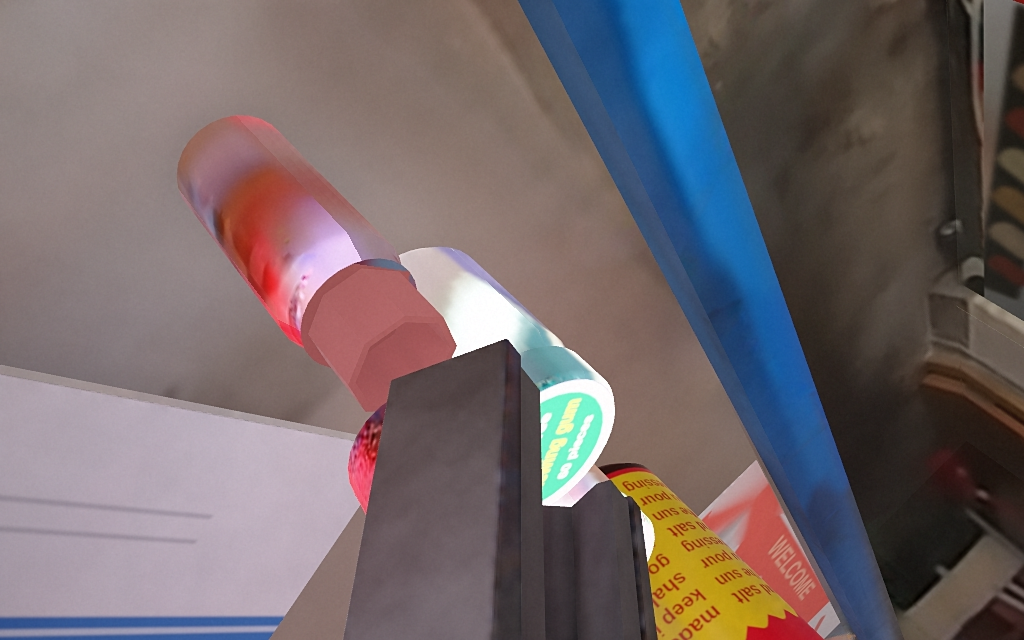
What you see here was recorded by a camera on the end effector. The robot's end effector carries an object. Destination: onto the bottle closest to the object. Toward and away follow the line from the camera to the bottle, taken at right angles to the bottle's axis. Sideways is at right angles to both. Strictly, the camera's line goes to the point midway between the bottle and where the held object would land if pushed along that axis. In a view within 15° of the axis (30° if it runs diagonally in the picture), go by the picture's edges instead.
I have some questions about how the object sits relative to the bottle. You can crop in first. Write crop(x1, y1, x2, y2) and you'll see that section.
crop(230, 210, 580, 560)
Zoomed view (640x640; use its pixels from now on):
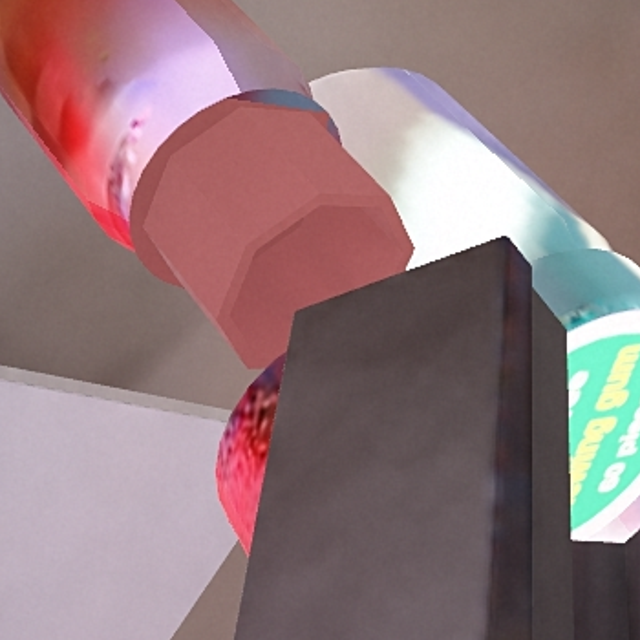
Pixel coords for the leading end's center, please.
x=356, y=438
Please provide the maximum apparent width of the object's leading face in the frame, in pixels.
298 px
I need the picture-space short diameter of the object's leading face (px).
218 px
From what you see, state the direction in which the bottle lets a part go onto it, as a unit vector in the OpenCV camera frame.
[-0.57, -0.54, 0.62]
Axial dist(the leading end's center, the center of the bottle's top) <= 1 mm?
no
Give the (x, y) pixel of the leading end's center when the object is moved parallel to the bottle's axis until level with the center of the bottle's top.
x=267, y=328
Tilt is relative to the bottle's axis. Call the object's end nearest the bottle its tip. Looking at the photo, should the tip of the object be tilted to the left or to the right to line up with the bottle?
To the left.
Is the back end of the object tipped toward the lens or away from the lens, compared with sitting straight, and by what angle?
Toward the lens, 11°
